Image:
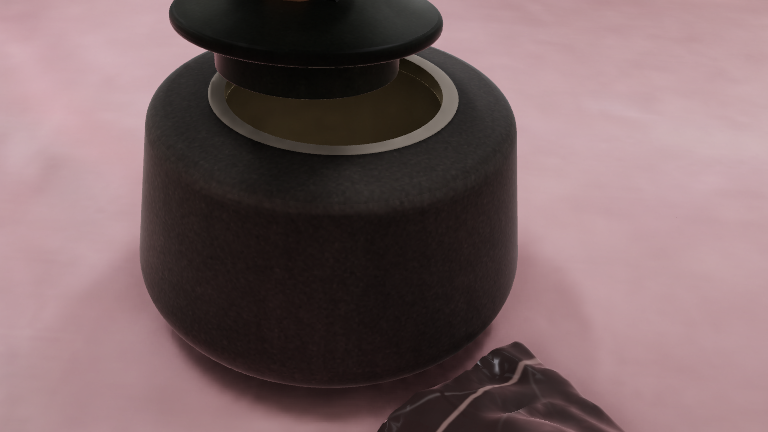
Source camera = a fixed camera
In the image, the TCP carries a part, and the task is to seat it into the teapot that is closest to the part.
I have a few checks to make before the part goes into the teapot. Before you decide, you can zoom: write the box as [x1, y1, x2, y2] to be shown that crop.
[80, 0, 510, 430]
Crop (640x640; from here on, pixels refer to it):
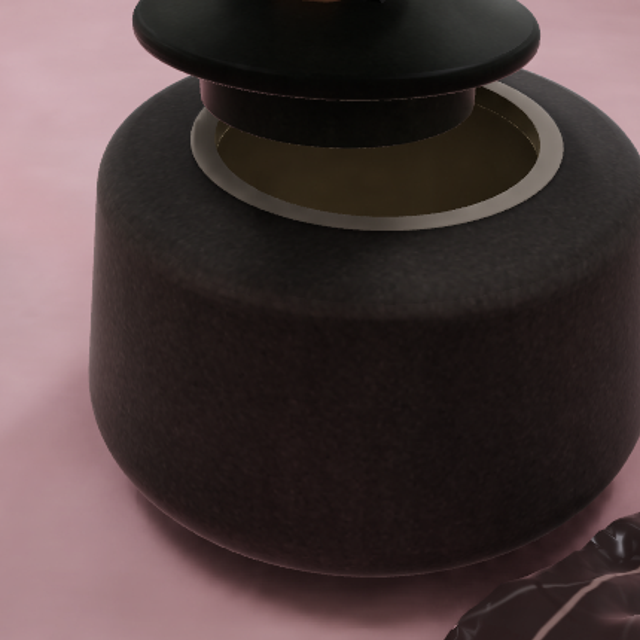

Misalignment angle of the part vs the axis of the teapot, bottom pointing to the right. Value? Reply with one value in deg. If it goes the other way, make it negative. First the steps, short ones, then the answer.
Bottom at (339, 95)
10 mm back along its center line: (340, 32)
If it were straight, that would be at (338, 34)
The difference has a component of 1.0 px to the right
At about 6.69 px/mm, that's 1.0 / 6.69 = 0.1 mm
Its top leans asin(0.1 / 10) = 1° that way, so its bottom points to the left
So: -1

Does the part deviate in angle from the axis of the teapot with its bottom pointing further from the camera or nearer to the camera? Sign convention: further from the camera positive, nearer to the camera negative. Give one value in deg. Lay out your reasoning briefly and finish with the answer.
If it were straight, the part would be seen about 65° from end-on
It's seen about 70° from end-on
Its top leans 70 - 65 = 5° further from the camera, so its bottom points nearer to the camera
So: -5

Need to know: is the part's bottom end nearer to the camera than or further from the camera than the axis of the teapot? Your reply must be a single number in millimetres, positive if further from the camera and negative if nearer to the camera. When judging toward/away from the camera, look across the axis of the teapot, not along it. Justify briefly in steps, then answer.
Bottom at (339, 95), teapot at (379, 131)
Gap along the axis ≈ 5.0 mm
Pushed straight in, it lands at (339, 124)
Its miss has a component of 6.0 px further from the camera
Scale that way ≈ 2.91 px/mm
Offset = 6.0 / 2.91 = 2.1 mm
So: 2.1
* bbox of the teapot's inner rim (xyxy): [216, 65, 540, 215]
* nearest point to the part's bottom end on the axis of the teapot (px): (379, 102)
